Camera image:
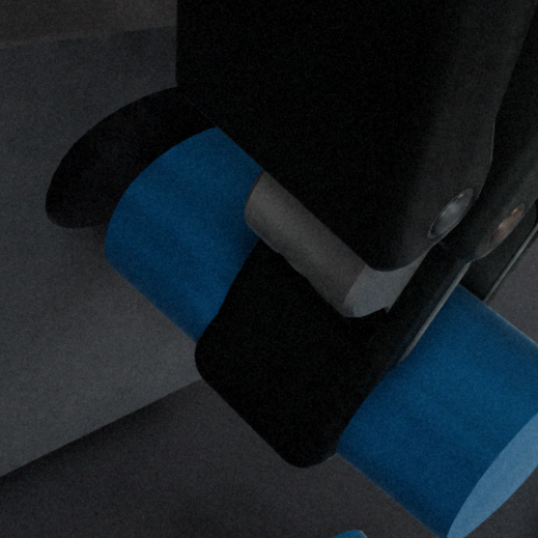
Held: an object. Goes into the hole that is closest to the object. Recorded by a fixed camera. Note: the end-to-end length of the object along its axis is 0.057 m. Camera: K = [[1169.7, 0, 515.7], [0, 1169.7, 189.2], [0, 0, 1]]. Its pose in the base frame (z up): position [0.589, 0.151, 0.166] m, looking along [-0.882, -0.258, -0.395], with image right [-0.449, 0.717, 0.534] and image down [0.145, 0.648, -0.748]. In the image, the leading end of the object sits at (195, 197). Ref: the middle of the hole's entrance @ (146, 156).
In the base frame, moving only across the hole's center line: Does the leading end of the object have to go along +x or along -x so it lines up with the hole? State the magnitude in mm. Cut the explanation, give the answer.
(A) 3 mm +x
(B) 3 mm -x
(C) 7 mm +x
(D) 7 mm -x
A
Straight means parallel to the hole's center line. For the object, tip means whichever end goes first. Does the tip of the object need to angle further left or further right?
Further right
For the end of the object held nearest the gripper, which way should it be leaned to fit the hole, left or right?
left
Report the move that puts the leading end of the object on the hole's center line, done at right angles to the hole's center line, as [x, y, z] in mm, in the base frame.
[2.8, 0.0, 1.0]
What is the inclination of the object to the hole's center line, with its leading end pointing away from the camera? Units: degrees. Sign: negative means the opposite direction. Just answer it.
3.4
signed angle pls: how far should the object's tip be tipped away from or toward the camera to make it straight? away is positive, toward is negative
-3.4°
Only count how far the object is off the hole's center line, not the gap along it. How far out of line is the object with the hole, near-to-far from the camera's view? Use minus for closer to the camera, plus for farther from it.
+3 mm
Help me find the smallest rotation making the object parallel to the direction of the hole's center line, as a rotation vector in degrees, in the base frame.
[-6, 0, 0]
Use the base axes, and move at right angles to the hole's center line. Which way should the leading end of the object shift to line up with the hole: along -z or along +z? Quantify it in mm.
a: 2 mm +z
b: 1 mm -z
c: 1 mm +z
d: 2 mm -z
c
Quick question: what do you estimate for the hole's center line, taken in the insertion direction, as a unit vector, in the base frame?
[0.00, -1.00, 0.00]
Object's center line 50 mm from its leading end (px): (471, 425)
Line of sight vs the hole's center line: 61.3°
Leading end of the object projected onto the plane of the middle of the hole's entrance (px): (158, 159)
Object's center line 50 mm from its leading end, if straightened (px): (451, 454)
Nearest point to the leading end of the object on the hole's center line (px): (184, 194)
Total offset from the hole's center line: 3 mm
